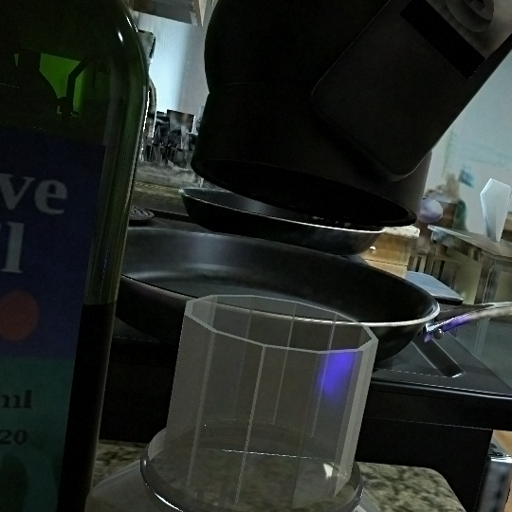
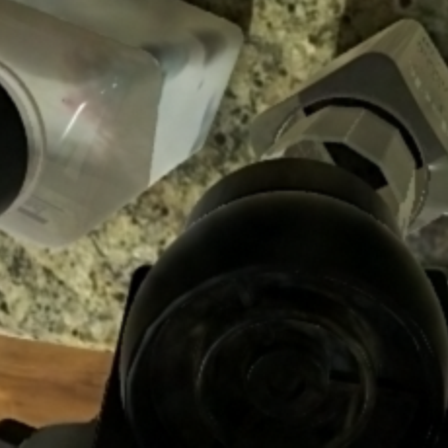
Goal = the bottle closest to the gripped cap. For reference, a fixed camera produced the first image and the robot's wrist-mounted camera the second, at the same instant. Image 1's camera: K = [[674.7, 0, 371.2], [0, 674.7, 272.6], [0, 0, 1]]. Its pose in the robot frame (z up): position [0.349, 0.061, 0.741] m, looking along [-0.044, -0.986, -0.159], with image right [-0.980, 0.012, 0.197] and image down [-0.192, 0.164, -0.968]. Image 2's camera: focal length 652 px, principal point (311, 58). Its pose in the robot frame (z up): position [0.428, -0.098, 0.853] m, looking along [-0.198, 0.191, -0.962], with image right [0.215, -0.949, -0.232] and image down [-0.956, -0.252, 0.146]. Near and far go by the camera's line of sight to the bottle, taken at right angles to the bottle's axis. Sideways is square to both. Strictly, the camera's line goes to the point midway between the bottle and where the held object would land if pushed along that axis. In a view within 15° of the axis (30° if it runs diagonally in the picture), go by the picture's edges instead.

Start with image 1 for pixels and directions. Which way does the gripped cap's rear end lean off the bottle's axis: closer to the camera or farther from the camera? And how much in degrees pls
Farther, 14°
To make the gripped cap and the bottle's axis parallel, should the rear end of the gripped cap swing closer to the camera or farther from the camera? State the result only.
Closer
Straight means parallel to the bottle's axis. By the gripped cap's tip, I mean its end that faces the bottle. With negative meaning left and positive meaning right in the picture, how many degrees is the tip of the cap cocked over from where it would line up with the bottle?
-3°
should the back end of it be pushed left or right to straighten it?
left
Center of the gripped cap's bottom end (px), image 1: (305, 197)
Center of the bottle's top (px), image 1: (282, 320)
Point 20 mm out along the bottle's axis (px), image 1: (299, 228)
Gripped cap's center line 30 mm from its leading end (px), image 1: (337, 59)
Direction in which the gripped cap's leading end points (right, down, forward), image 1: [-0.21, 0.97, -0.09]
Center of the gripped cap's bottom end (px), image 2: (291, 263)
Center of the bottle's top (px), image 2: (321, 215)
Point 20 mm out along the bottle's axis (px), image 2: (301, 250)
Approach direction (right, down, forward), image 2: [0.23, -0.15, 0.96]
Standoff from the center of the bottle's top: 26.6 mm
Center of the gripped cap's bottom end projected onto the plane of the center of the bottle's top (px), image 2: (320, 215)
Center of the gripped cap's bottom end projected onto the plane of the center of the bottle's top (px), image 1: (282, 321)
